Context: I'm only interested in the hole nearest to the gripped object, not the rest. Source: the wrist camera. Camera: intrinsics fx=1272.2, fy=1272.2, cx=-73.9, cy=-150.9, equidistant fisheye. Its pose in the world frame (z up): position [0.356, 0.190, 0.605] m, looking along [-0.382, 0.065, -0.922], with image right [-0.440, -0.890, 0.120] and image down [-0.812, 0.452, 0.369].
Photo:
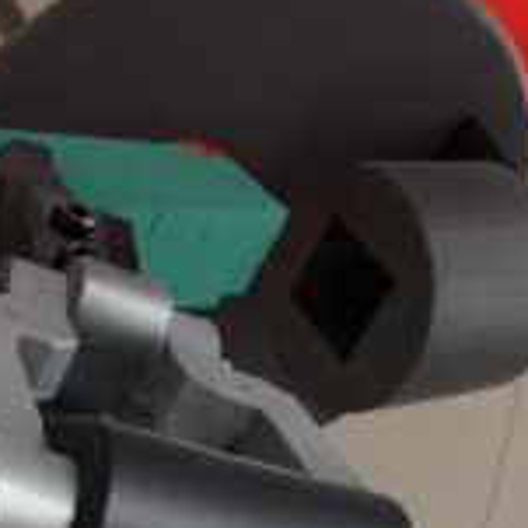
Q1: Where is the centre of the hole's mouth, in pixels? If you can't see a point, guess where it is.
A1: (339, 288)
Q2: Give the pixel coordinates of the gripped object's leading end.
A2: (236, 225)
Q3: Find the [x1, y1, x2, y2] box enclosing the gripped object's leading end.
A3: [185, 155, 291, 296]
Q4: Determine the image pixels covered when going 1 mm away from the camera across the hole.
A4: 3.5
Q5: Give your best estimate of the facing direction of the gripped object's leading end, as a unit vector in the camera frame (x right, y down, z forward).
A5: [0.82, 0.21, 0.53]
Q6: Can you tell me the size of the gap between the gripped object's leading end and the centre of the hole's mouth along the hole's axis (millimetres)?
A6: 26.0 mm
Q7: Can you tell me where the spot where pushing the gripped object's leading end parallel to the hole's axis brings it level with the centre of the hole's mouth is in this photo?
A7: (339, 222)
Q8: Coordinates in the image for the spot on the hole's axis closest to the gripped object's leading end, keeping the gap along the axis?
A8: (236, 296)
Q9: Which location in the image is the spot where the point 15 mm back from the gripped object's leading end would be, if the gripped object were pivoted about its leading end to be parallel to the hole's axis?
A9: (170, 226)
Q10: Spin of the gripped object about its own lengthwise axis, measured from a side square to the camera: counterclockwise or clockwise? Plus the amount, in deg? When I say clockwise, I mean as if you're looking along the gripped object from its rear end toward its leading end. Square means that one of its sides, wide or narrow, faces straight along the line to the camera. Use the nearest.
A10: Clockwise, 35 deg
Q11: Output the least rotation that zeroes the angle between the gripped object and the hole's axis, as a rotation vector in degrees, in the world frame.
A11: [-6, 3, 7]
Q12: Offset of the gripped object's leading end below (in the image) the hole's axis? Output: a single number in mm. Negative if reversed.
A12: -13.0
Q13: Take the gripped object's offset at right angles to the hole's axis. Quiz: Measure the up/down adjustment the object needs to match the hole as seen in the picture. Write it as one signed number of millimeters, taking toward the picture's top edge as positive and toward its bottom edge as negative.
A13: -13.0 mm
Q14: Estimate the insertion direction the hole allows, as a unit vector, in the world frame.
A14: [-0.67, -0.71, -0.21]
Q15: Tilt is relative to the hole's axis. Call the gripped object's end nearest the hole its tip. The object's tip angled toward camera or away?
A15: away
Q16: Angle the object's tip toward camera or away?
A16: toward
